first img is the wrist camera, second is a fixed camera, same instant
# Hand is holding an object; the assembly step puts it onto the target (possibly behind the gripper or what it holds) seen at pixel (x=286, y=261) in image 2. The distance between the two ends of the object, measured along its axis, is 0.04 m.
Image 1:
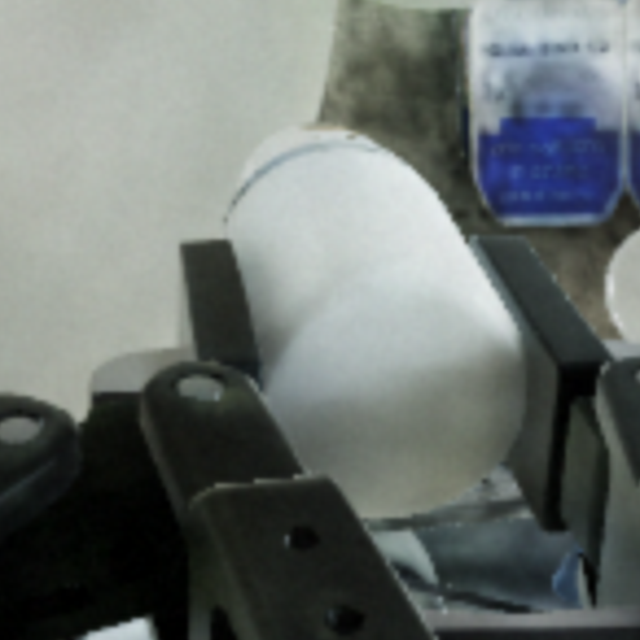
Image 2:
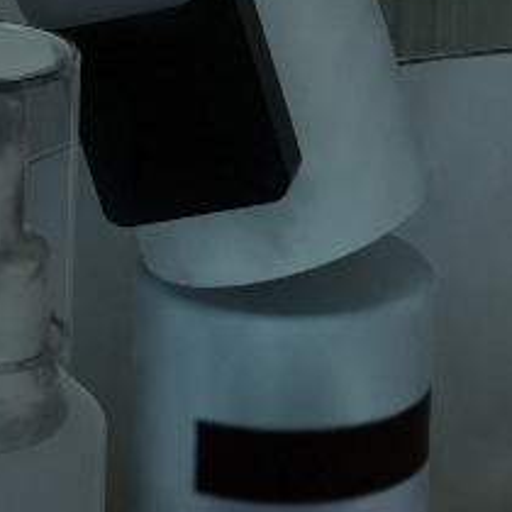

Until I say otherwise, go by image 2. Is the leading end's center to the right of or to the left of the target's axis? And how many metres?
0.0001 m right
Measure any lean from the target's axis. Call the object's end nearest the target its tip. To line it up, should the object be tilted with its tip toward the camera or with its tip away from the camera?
Tilt it 3° with its tip toward the camera.
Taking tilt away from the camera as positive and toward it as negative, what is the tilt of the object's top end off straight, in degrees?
-3°
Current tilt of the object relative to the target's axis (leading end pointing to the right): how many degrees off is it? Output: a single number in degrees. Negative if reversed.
18
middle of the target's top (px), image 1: (332, 252)
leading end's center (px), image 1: (334, 257)
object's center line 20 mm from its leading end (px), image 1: (358, 322)
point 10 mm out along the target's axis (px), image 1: (335, 262)
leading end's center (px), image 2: (288, 216)
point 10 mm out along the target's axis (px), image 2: (288, 178)
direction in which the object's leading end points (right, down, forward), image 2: [0.28, 0.89, 0.36]
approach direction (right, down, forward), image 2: [-0.03, 0.95, 0.32]
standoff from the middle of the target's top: 0.0054 m
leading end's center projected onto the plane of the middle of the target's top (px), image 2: (287, 261)
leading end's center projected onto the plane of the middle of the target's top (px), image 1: (332, 252)
